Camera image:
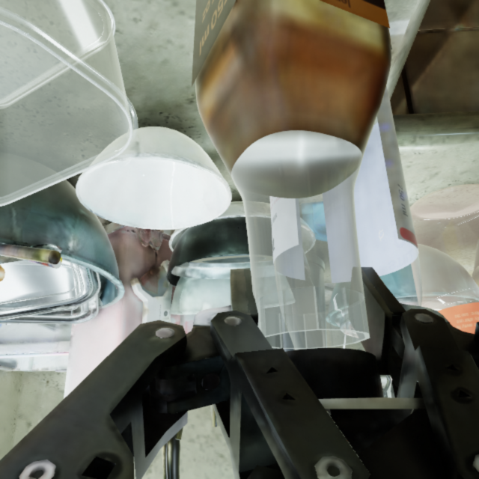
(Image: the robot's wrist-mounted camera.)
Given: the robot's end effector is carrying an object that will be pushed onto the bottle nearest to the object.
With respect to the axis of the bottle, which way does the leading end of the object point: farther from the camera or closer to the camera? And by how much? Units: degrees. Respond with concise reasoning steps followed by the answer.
If it were straight, the object would be seen about 84° from end-on
It's seen about 78° from end-on
Its tail end leans 84 - 78 = 6° closer to the camera, so its leading end points farther from the camera
=> Farther, 6°
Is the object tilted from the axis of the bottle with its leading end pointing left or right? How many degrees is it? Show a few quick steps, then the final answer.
Leading end at (312, 364)
10 mm back along its center line: (315, 396)
If it were straight, that would be at (315, 396)
The difference has a component of 0.4 px right
At about 3.2 px/mm, that's 0.4 / 3.2 = 0.1 mm
Its tail end leans asin(0.1 / 10) = 1° that way, so its leading end points left
=> Left, 1°
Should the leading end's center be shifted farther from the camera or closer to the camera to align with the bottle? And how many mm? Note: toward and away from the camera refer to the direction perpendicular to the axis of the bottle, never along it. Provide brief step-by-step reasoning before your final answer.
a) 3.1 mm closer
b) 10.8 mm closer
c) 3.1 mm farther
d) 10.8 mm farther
Leading end at (312, 364), bottle at (311, 340)
Gap along the axis ≈ 5.9 mm
Pushed straight on, it lands at (310, 345)
Its miss has a component of 5.4 px farther from the camera
Scale that way ≈ 0.5 px/mm
Offset = 5.4 / 0.5 = 10.8 mm
=> b
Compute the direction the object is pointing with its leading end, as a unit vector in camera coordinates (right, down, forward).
[-0.03, -0.88, 0.47]
